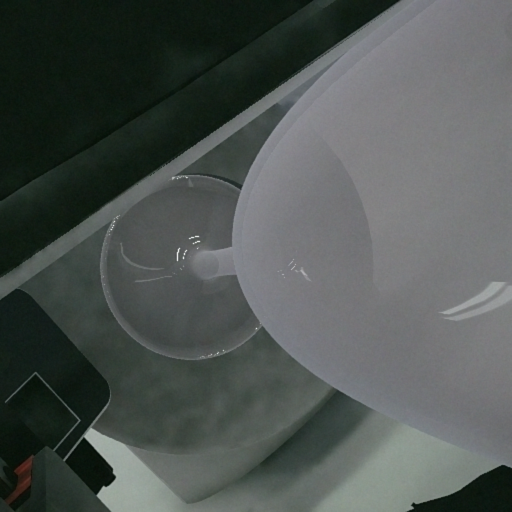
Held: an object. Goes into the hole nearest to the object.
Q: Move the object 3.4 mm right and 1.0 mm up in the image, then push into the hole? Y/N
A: No. Tilt the object's tail end 4° left, pivoting on its leading end. Then make that move, and slide it straight in.
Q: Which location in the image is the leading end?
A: [194, 266]
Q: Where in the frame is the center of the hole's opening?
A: [201, 264]
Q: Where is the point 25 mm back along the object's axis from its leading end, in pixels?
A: [210, 264]
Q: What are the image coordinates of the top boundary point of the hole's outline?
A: [201, 173]
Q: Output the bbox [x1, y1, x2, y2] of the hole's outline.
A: [107, 173, 288, 356]
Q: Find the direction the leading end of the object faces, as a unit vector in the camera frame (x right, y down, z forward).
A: [-0.32, 0.05, 0.95]
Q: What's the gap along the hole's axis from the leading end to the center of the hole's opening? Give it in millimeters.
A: Unclear when looking along the axis: roughly 0 to 15 mm. A look from the side would settle it.
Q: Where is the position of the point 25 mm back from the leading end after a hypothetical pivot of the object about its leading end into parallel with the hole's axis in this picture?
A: [205, 265]
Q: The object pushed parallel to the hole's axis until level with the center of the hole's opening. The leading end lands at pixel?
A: [192, 267]
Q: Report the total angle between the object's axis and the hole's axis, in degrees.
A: 4
